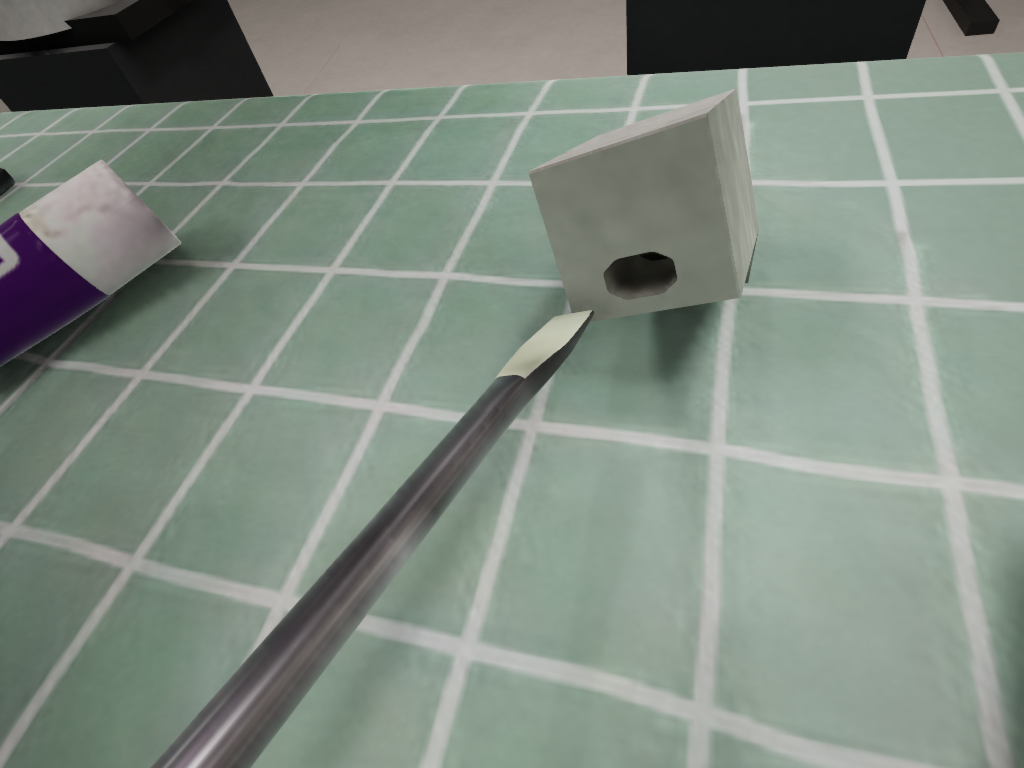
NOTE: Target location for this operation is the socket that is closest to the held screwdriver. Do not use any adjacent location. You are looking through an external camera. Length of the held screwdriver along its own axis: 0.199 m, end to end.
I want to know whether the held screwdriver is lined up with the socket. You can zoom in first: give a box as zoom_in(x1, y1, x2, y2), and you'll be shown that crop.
zoom_in(430, 200, 730, 500)
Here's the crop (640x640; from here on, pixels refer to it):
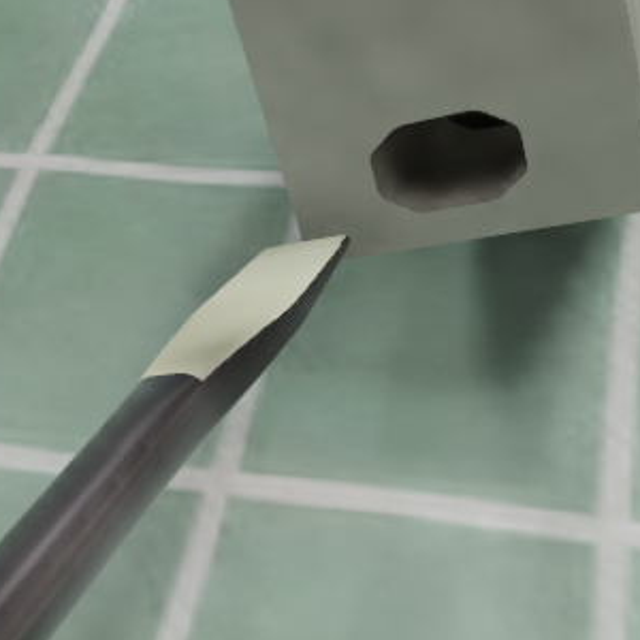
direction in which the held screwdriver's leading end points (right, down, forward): [0.42, -0.50, 0.75]
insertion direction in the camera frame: [0.41, -0.49, 0.77]
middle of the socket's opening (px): (446, 163)
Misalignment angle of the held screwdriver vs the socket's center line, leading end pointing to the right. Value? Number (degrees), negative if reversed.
1
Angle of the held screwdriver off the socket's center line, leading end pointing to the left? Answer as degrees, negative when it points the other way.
-1
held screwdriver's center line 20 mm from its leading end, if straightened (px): (214, 358)
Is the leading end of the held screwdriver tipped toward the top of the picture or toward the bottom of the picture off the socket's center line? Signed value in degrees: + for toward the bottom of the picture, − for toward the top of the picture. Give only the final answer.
-1
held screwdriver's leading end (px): (306, 246)
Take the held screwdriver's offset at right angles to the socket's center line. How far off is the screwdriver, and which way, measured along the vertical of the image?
5.1 mm toward the bottom
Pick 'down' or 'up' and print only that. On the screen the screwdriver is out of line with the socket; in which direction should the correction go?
up
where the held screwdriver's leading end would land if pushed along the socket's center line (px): (343, 201)
